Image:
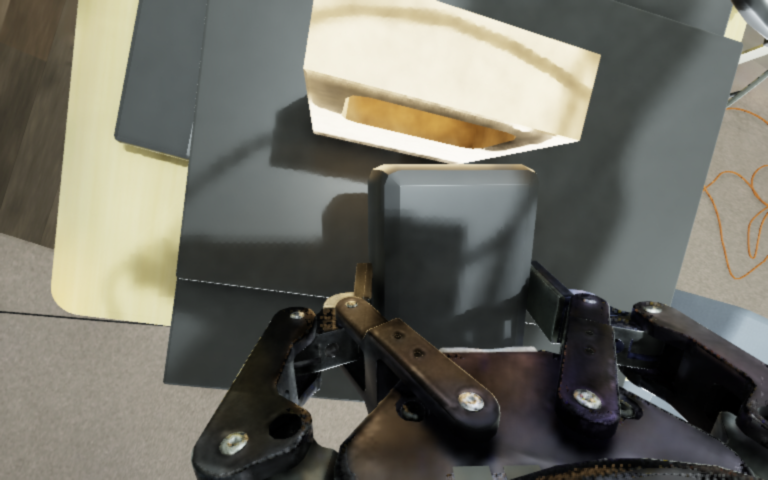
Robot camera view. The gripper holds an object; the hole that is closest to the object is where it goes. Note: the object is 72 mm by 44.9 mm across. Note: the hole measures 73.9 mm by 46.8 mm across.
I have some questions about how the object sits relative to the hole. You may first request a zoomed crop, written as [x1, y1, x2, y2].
[310, 50, 700, 440]
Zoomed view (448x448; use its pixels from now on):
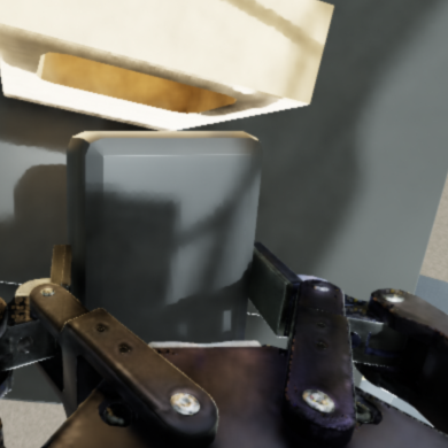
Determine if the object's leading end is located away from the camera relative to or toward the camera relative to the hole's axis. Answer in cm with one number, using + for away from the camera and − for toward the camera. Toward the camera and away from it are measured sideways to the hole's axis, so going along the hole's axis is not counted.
0.21
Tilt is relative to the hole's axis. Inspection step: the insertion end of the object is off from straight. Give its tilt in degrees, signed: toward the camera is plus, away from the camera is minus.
8°
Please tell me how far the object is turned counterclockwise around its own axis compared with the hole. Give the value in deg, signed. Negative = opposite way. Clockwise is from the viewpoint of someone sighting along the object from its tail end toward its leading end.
0
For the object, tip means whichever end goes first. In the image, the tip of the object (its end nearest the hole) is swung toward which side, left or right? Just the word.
left
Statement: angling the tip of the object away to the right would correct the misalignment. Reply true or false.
true
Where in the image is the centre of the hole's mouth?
(130, 88)
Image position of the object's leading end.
(158, 131)
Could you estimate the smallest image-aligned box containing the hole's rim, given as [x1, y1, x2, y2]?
[35, 48, 247, 115]
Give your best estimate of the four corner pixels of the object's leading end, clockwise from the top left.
(74, 131), (209, 131), (257, 131), (90, 131)
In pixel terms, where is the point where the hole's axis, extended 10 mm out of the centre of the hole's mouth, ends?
(125, 113)
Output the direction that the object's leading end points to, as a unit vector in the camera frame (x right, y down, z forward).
[0.00, -0.97, -0.22]
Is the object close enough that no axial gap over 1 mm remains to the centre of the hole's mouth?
No
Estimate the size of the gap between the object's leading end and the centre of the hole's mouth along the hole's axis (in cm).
1.42 cm
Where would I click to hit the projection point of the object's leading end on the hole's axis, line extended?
(123, 124)
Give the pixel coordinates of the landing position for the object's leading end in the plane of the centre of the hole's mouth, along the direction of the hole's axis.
(166, 95)
